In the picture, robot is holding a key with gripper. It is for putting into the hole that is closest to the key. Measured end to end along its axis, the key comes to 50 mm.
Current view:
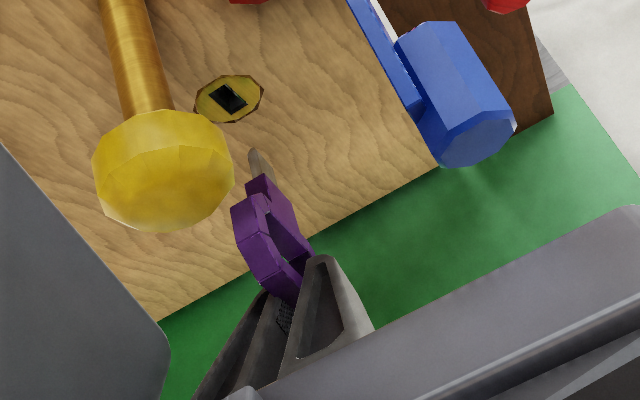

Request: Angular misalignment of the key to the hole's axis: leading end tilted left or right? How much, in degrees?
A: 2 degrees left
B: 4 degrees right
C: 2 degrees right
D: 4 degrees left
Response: B
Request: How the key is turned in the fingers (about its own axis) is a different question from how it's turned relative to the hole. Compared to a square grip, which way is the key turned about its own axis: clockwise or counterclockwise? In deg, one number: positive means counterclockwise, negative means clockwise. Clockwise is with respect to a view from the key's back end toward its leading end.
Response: 0
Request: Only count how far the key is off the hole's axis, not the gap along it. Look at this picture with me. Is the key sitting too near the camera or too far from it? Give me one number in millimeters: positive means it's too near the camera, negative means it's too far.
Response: -5.8 mm
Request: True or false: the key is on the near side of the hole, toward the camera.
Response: False
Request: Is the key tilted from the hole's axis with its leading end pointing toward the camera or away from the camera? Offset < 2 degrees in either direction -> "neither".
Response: Away
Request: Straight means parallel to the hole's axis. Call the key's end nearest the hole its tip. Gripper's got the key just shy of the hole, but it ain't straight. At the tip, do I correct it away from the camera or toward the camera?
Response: Toward
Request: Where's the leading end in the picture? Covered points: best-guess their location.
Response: (258, 156)
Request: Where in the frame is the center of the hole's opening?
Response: (228, 100)
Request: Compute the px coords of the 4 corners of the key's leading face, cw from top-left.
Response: (246, 148), (253, 144), (270, 163), (263, 167)
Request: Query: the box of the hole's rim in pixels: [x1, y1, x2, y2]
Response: [210, 85, 245, 112]
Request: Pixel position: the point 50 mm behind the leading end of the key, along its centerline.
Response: (295, 300)
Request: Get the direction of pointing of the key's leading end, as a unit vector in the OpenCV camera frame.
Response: [-0.23, -0.68, 0.70]
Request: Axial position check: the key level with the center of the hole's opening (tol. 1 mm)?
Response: No
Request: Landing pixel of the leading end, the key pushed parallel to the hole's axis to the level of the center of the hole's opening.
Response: (241, 109)
